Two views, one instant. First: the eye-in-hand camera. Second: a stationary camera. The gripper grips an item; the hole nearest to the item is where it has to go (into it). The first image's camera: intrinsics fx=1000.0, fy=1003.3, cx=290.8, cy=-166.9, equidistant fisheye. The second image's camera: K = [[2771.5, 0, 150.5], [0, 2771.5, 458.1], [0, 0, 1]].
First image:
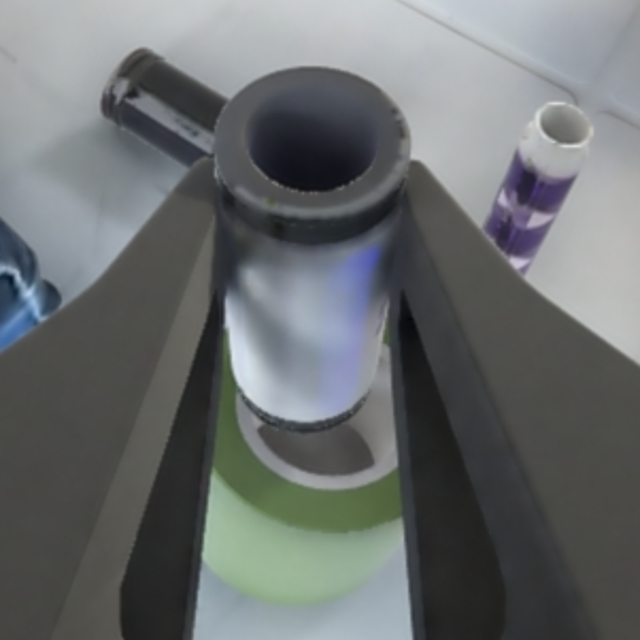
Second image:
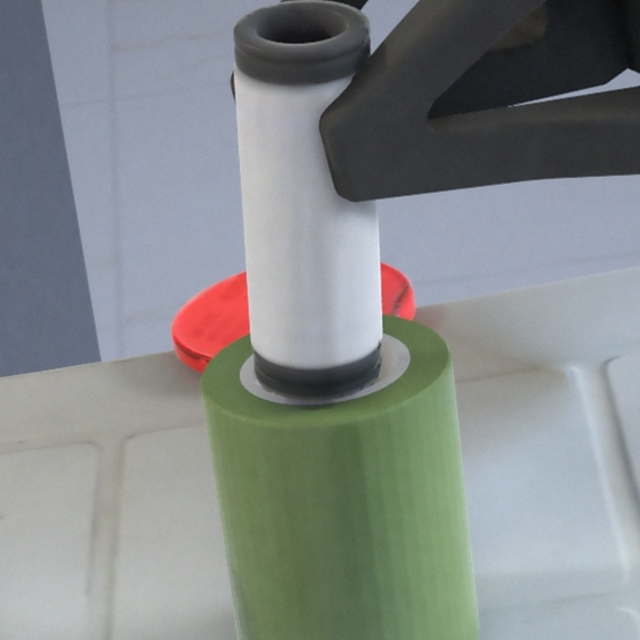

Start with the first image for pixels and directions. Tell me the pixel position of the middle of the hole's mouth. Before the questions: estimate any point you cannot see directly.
(330, 404)

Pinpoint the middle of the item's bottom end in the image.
(304, 373)

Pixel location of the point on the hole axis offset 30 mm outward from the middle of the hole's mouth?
(362, 306)

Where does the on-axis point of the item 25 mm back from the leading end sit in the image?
(307, 292)

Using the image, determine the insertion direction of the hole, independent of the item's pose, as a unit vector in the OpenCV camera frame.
[-0.10, 0.83, 0.55]

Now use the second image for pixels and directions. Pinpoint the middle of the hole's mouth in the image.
(324, 365)

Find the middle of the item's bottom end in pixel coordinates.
(318, 369)

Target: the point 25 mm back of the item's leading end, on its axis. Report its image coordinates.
(311, 224)

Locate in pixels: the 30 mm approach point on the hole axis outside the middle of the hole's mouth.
(302, 188)

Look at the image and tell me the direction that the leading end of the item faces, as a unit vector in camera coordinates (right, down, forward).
[0.07, 0.85, 0.51]

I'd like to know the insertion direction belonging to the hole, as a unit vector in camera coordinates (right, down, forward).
[0.14, 0.88, 0.45]

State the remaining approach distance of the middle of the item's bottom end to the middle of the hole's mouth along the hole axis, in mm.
2.0 mm

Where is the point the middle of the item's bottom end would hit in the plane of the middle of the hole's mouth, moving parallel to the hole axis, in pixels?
(319, 381)

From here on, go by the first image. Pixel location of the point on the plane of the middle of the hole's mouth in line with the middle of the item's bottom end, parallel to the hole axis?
(302, 379)

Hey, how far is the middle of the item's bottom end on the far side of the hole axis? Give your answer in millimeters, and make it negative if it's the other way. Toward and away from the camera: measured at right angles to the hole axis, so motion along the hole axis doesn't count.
2.9

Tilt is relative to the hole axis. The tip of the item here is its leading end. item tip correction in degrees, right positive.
-5

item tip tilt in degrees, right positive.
5

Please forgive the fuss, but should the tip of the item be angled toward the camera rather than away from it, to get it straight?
Yes
